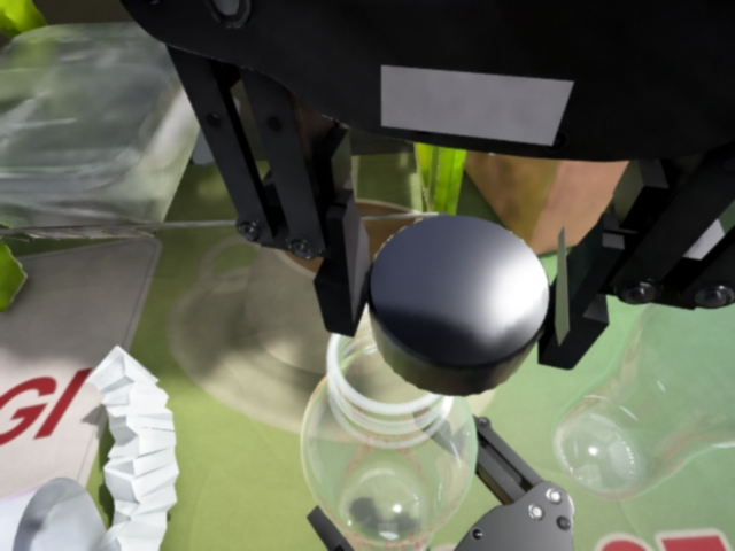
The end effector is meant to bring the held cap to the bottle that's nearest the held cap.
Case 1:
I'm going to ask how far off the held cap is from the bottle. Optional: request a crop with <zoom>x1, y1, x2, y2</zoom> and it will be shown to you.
<zoom>220, 121, 650, 551</zoom>
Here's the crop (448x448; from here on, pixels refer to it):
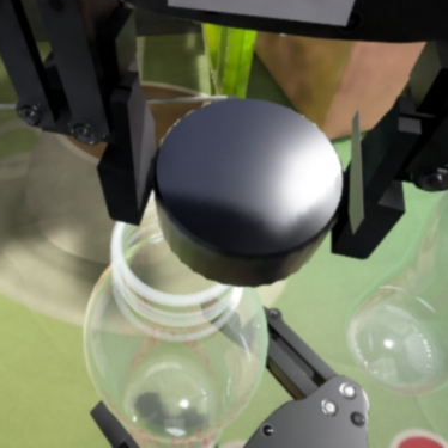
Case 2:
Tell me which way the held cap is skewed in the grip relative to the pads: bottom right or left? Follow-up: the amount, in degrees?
0 degrees
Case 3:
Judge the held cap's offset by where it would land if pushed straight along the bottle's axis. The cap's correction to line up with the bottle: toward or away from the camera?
Toward
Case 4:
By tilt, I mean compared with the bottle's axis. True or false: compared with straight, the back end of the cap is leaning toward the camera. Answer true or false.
true
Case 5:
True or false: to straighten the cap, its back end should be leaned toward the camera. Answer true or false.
false
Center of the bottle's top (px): (178, 237)
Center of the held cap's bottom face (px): (238, 205)
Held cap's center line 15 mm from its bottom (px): (245, 174)
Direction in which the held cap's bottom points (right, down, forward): [0.07, 0.54, 0.84]
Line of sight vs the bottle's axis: 30 degrees
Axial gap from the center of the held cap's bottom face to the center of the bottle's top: 5.3 mm
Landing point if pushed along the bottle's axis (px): (236, 217)
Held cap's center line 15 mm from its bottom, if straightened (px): (247, 166)
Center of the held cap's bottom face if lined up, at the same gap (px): (178, 226)
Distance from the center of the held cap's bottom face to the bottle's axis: 16.0 mm
